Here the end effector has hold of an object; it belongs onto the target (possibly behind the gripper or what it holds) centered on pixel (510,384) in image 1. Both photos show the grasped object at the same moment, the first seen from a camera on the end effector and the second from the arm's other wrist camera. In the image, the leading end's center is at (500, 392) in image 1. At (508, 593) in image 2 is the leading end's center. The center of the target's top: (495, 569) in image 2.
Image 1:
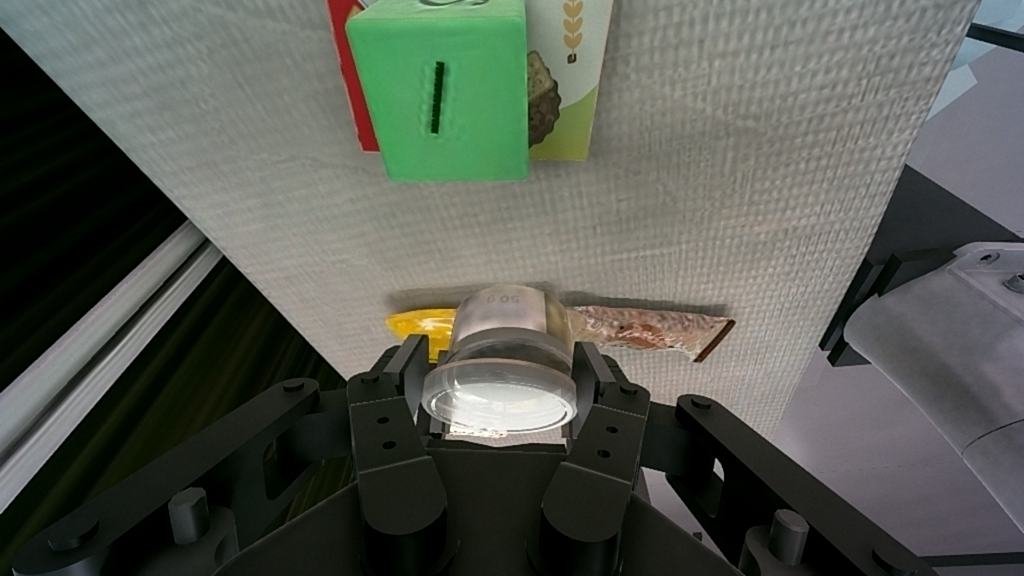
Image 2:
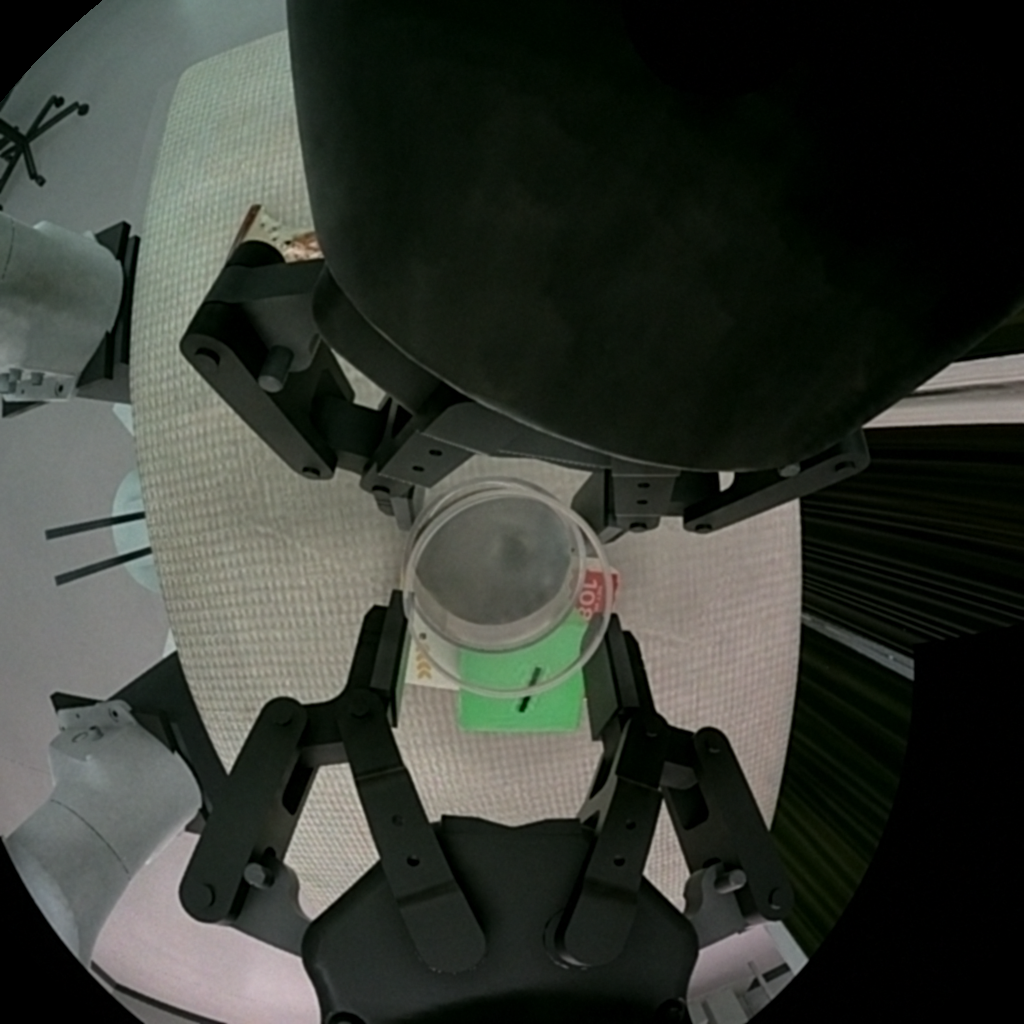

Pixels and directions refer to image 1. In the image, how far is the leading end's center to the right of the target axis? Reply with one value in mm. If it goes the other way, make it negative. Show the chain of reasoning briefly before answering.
Leading end at (500, 392), target at (510, 384)
Gap along the axis ≈ 7.4 mm
Pushed straight on, it lands at (501, 376)
Its miss has a component of 9.6 px left
Scale that way ≈ 2.35 px/mm
Offset = 9.6 / 2.35 = 4.1 mm
Final answer: -4.1

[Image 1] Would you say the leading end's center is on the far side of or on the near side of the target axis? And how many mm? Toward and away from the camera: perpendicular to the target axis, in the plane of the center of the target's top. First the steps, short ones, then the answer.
Image 1: leading end at (500, 392), target at (510, 384)
Image 2: leading end at (508, 593), target at (495, 569)
Let g be the gap along the axis, d the offset away from image 1's camera, and s the offset to the right in image 1
s ≈ -4.1 mm
In image 1 it looks 3.3 mm out along the axis: 0.84 g + 0.54 d + 0.01 s = 3.3
In image 2 it looks 8.2 mm out along the axis: 0.24 g - 0.9 d - 0.36 s = 8.2
Solving: g = 7.5 mm, d = -5.5 mm
Final answer: 5.5 mm to the near side

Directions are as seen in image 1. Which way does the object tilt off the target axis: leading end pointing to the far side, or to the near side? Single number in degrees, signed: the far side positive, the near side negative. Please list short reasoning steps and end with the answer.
Leading end at (500, 392)
10 mm back along its center line: (499, 417)
If it were straight, that would be at (499, 415)
The difference has a component of 2.3 px to the far side
At about 1.28 px/mm, that's 2.3 / 1.28 = 1.8 mm
Its tail end leans asin(1.8 / 10) = 10° that way, so its leading end points to the near side
Final answer: -10

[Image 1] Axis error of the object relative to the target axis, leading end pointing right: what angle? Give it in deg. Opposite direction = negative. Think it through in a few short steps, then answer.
Leading end at (500, 392)
10 mm back along its center line: (499, 417)
If it were straight, that would be at (499, 415)
The difference has a component of 0.7 px left
At about 2.56 px/mm, that's 0.7 / 2.56 = 0.3 mm
Its tail end leans asin(0.3 / 10) = 2° that way, so its leading end points right
Final answer: +2
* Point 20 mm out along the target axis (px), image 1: (509, 428)
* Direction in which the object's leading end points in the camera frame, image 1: [0.04, -0.81, 0.59]
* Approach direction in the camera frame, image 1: [0.01, -0.69, 0.72]
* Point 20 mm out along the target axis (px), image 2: (500, 586)
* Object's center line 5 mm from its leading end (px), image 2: (511, 595)
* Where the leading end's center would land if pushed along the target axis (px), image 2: (506, 587)
